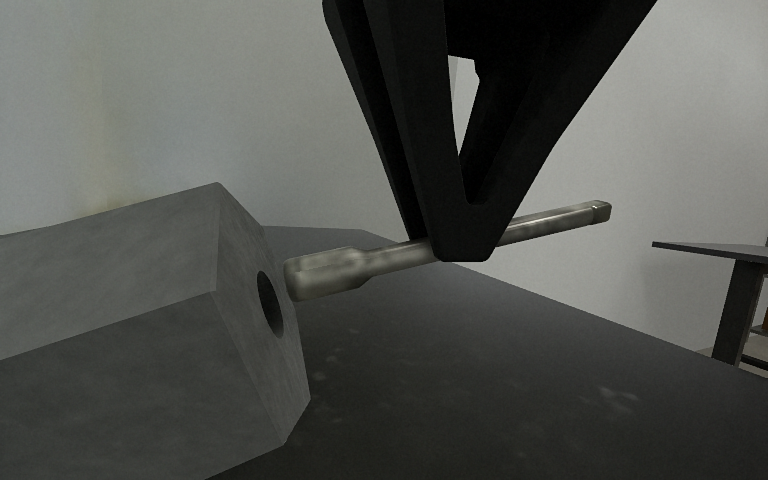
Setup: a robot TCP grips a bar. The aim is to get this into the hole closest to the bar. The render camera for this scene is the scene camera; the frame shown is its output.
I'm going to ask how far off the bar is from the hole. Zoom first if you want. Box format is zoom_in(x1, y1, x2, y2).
zoom_in(190, 200, 440, 450)
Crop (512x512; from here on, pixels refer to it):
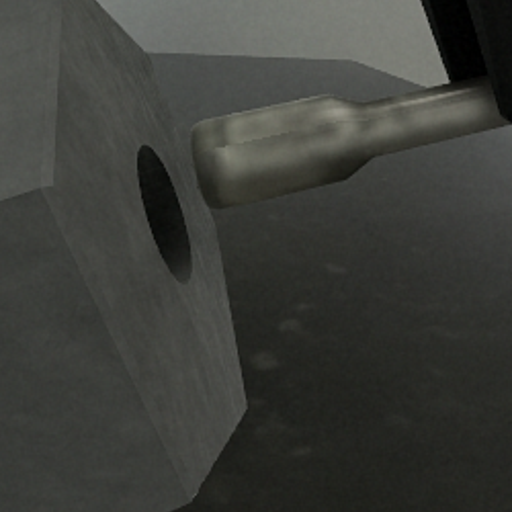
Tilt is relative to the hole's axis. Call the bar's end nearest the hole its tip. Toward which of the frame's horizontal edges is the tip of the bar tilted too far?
Toward the top edge
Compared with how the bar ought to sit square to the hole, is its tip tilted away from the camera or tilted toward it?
Toward it
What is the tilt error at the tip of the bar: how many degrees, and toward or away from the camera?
2° toward the camera
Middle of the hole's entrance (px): (166, 213)
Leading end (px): (198, 168)
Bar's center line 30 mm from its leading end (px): (433, 114)
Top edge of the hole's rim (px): (144, 144)
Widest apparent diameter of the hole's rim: 146 px
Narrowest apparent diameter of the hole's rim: 36 px
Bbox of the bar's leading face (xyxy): [187, 123, 209, 213]
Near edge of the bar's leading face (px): (191, 169)
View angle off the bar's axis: 82 deg
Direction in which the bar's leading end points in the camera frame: [-0.96, 0.20, -0.20]
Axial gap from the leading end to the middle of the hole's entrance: 5.0 mm
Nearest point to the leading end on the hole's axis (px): (207, 198)
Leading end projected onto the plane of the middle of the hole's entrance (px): (157, 181)
